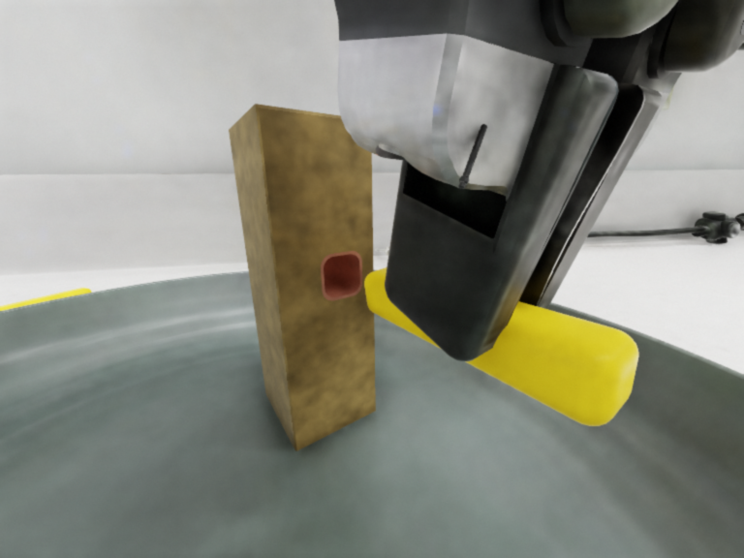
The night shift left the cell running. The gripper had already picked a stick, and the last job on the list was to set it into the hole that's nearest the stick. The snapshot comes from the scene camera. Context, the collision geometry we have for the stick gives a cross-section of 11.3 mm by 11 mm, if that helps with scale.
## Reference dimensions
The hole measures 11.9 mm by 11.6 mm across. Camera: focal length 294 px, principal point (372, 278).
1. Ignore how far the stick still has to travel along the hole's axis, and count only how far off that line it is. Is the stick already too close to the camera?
No
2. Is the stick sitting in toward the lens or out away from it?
out
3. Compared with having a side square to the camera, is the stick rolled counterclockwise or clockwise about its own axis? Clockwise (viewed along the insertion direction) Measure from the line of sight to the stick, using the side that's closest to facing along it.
Counterclockwise
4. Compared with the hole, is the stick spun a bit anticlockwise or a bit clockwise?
anticlockwise
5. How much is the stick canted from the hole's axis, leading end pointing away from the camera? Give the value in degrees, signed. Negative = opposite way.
1
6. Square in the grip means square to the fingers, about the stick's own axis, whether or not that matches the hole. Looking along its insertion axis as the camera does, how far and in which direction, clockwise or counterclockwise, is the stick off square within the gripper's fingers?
It's 3° counterclockwise off square in the fingers.
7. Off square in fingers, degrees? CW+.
-3°
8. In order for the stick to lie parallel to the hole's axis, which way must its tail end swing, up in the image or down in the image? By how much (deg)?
Down, 1°
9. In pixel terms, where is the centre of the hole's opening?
(342, 275)
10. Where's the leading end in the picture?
(378, 287)
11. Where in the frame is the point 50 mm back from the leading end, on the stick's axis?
(600, 376)
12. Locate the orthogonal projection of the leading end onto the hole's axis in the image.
(363, 285)
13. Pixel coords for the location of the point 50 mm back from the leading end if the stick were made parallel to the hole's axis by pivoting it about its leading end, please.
(600, 381)
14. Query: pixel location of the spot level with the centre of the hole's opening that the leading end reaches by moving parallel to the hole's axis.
(357, 278)
